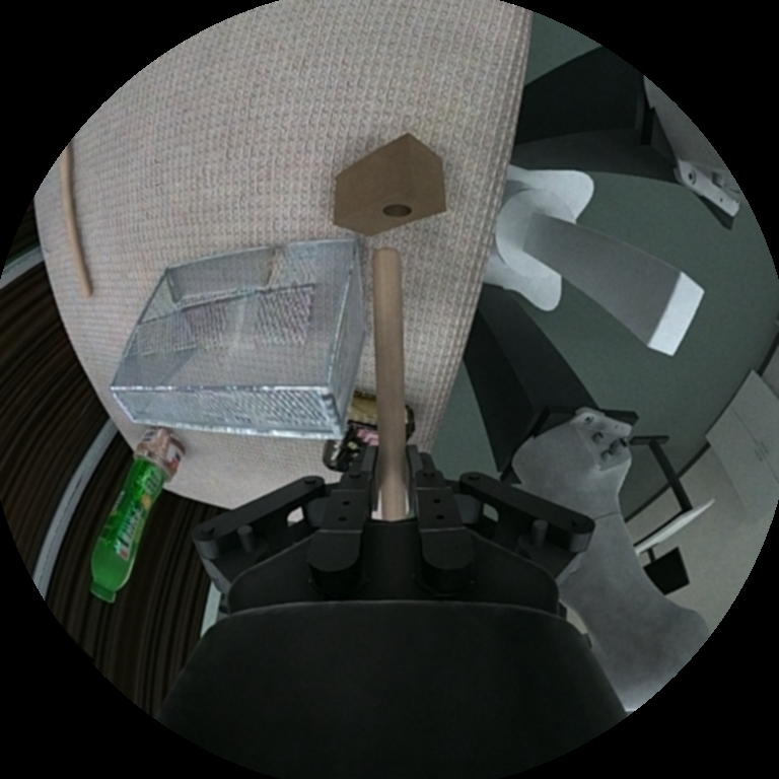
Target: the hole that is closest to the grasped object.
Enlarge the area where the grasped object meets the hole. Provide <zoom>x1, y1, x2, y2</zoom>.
<zoom>280, 180, 460, 360</zoom>
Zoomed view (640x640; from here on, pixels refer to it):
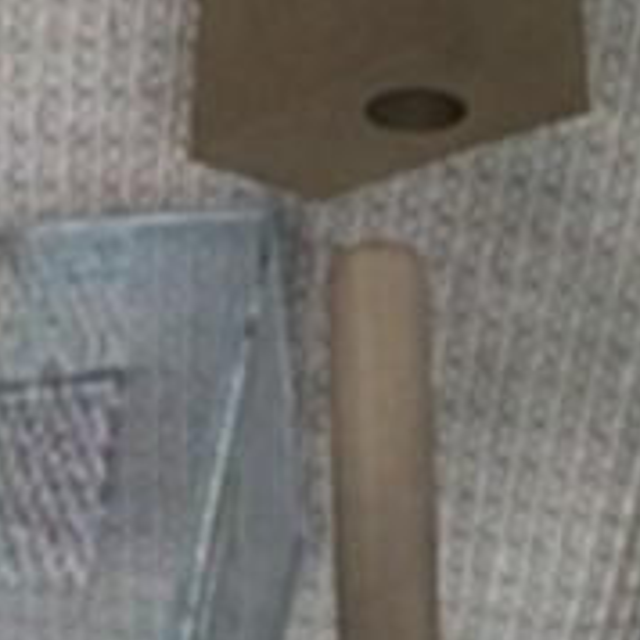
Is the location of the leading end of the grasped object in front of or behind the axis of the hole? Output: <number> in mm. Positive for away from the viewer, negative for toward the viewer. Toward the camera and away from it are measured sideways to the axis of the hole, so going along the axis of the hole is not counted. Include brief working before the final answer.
Leading end at (376,247), hole at (415,111)
Gap along the axis ≈ 26.4 mm
Pushed straight in, it lands at (376,98)
Its miss has a component of 12.9 px toward the viewer
Scale that way ≈ 2.83 px/mm
Offset = 12.9 / 2.83 = 4.6 mm
Final answer: -4.6
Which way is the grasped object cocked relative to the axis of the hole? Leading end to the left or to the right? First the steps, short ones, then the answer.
Leading end at (376,247)
50 mm back along its center line: (387,573)
If it were straight, that would be at (377,573)
The difference has a component of 9.2 px to the right
At about 6.87 px/mm, that's 9.2 / 6.87 = 1.3 mm
Its back end leans asin(1.3 / 50) = 1° that way, so its leading end points to the left
Final answer: left
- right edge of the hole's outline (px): (467,111)
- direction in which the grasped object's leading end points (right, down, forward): [-0.03, -0.99, -0.14]
